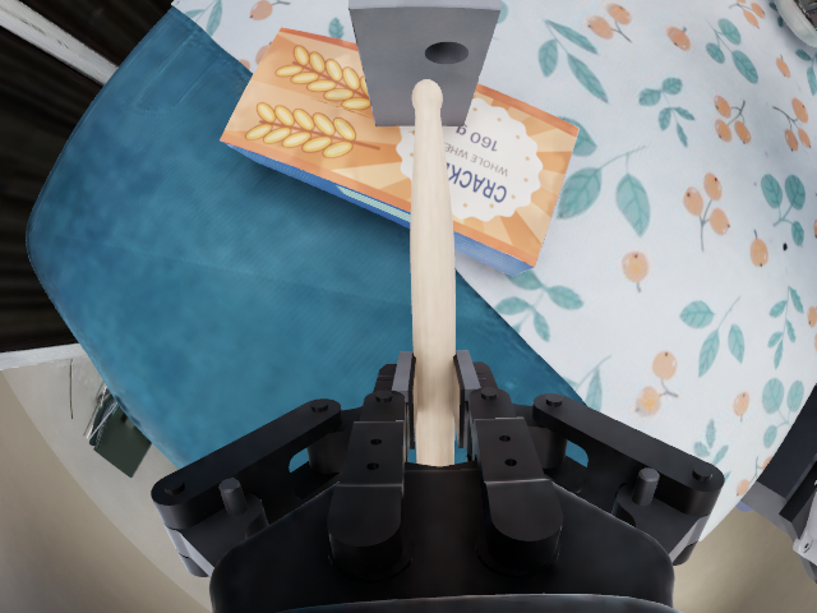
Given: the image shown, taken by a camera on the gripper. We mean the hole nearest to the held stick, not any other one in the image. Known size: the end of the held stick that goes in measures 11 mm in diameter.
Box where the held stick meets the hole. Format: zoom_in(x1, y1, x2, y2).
zoom_in(310, 0, 500, 190)
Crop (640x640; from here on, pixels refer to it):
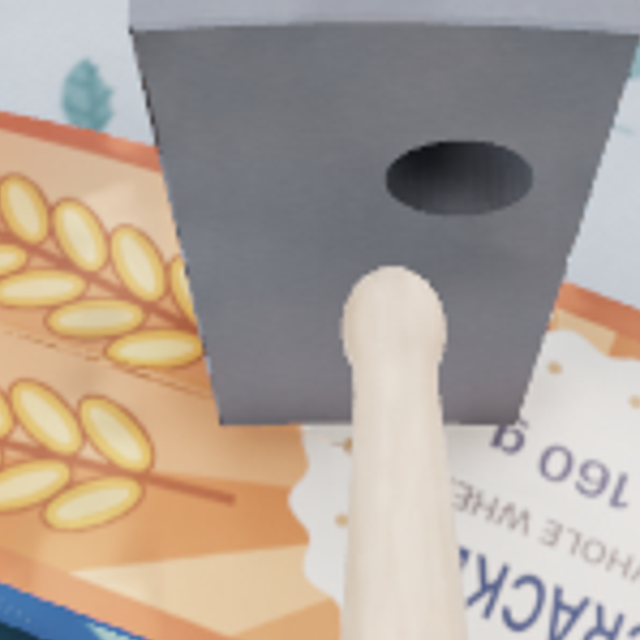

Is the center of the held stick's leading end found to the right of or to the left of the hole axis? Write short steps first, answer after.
Leading end at [391, 269], hole at [459, 179]
Gap along the axis ≈ 12.1 mm
Pushed straight in, it lands at [388, 180]
Its miss has a component of 70.9 px left
Scale that way ≈ 9.01 px/mm
Offset = 70.9 / 9.01 = 7.9 mm
Answer: Left

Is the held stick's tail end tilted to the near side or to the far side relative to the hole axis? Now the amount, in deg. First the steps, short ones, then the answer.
If it were straight, the held stick would be seen about 61° from end-on
It's seen about 70° from end-on
Its tail end leans 70 - 61 = 9° to the far side, so its leading end points to the near side
Answer: 9 degrees to the far side

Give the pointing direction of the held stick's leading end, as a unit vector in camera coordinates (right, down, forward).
[-0.03, -0.98, -0.20]

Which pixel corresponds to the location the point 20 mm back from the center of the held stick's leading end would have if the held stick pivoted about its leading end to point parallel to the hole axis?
[395, 432]

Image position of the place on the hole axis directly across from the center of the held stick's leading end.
[463, 269]
